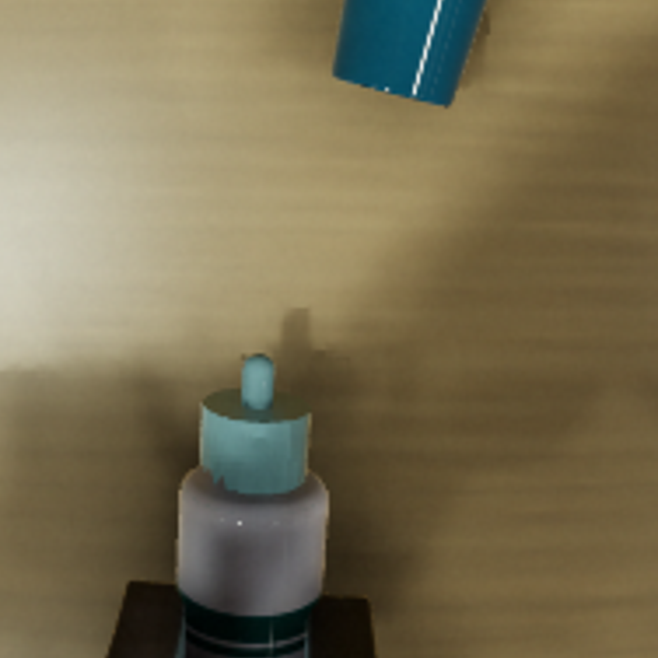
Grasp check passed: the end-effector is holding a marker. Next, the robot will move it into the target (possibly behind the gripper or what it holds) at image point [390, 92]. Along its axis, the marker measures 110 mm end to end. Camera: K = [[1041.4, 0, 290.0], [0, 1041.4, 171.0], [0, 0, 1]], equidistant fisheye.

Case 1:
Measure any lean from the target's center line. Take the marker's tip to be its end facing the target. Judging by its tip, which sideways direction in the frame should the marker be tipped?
Right
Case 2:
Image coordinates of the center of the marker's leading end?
(259, 353)
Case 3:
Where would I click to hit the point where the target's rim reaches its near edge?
(392, 94)
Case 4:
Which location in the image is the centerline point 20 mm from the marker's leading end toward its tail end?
(251, 523)
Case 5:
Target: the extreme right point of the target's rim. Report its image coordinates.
(445, 106)
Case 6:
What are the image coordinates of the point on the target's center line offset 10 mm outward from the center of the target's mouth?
(367, 184)
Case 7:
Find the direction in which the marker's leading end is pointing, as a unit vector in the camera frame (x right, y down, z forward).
[0.06, -0.99, -0.10]
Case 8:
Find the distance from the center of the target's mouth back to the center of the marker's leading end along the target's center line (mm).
30.0 mm
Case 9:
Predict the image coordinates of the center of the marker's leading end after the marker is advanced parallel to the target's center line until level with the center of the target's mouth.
(329, 77)
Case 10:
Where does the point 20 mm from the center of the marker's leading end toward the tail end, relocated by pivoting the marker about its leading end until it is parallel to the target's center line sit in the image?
(217, 517)
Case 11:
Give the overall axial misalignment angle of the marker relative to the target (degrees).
11 degrees
